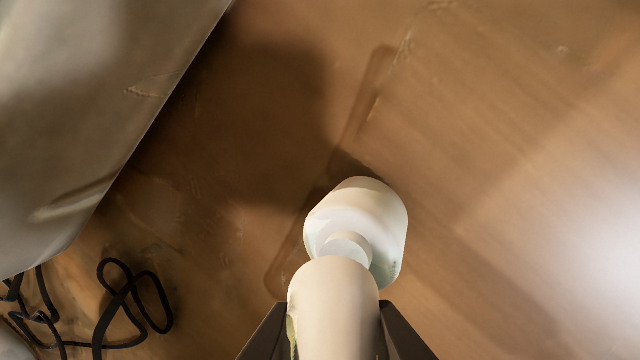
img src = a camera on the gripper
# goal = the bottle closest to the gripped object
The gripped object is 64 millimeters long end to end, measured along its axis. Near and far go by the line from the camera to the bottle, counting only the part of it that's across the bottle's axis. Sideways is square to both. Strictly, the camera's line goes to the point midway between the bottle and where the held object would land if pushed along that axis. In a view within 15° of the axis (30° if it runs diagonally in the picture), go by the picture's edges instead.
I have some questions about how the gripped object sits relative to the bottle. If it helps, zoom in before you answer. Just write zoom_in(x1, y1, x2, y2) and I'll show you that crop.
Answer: zoom_in(260, 190, 430, 360)
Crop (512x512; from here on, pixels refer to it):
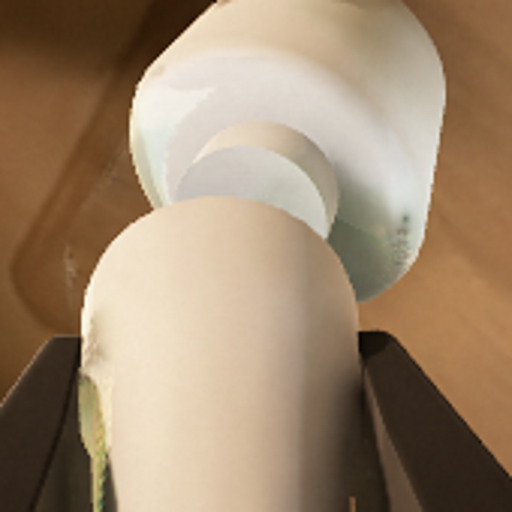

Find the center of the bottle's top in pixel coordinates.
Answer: (248, 219)

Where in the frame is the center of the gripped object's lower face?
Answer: (220, 309)

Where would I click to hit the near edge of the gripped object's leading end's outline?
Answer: (277, 202)

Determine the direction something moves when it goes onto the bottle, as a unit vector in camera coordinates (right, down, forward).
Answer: [0.26, -0.20, 0.94]

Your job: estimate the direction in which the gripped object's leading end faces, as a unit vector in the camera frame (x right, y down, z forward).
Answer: [0.03, -0.34, 0.94]

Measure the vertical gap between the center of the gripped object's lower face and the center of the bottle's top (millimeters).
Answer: 14.4 mm

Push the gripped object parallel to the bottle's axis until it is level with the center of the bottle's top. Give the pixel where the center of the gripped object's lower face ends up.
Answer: (252, 244)

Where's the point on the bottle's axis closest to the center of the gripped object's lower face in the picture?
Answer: (215, 281)

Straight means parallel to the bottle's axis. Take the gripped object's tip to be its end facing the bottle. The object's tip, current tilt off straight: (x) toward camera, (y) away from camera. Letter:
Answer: x

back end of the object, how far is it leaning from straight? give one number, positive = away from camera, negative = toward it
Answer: +2°

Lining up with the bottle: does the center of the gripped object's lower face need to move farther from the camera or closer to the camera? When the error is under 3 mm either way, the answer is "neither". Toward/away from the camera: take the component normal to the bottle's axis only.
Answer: neither

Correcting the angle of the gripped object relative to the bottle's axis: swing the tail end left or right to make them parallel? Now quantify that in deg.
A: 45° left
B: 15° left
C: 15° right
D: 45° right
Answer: B

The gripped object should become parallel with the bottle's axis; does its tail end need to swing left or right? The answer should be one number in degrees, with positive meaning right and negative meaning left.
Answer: -15

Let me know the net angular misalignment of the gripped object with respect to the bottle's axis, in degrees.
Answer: 15°
